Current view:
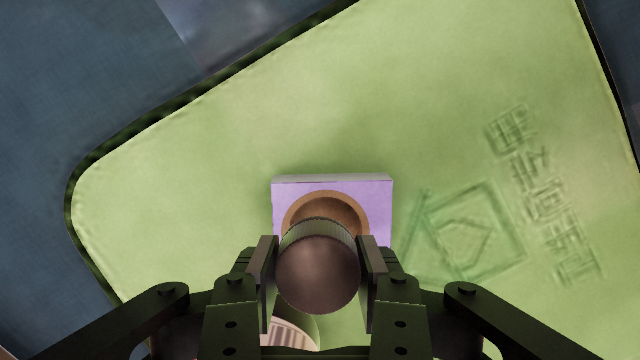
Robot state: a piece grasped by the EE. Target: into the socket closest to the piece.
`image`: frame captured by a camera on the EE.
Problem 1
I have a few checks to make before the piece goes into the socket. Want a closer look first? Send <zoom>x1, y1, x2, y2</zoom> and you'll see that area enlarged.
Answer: <zoom>230, 140, 430, 340</zoom>
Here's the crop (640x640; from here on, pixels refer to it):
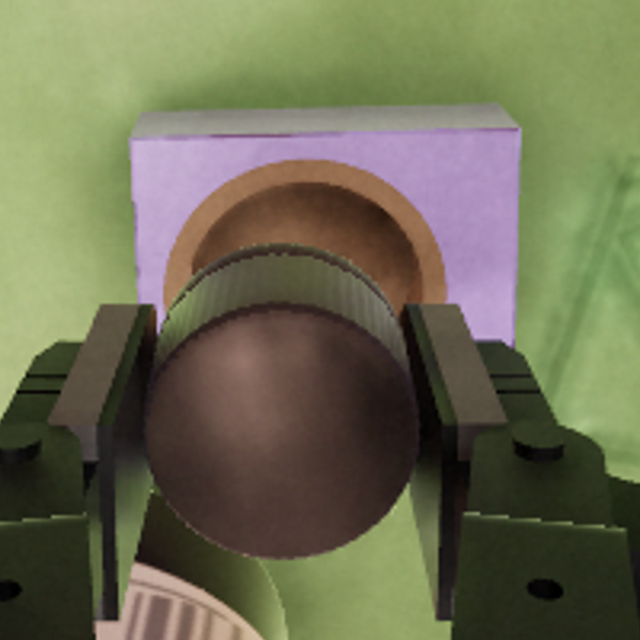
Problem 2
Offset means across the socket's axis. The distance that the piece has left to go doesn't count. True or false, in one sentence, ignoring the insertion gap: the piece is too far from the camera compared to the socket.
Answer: False, it is not too far from the camera.
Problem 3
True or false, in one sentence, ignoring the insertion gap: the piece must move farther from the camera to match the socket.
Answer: True, it must move farther from the camera.
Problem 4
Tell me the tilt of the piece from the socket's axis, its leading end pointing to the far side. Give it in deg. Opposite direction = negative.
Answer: +1
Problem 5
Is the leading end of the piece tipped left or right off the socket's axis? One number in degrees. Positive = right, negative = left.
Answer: +1
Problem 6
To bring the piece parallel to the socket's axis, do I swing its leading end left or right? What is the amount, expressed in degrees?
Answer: 1 deg left
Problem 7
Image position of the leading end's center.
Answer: (281, 358)
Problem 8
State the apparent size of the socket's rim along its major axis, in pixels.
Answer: 237
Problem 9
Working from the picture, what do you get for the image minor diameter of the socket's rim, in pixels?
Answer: 222
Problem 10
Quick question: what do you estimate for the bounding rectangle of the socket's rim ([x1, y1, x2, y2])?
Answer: [187, 182, 423, 405]
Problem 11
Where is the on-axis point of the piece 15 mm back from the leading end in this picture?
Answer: (281, 409)
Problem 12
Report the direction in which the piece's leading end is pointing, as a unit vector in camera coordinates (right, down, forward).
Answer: [0.00, -0.22, 0.98]
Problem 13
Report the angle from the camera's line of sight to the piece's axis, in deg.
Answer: 23
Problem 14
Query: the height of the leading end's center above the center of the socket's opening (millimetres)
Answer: 33.6
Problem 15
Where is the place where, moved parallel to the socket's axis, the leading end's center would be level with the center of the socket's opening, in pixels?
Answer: (277, 271)
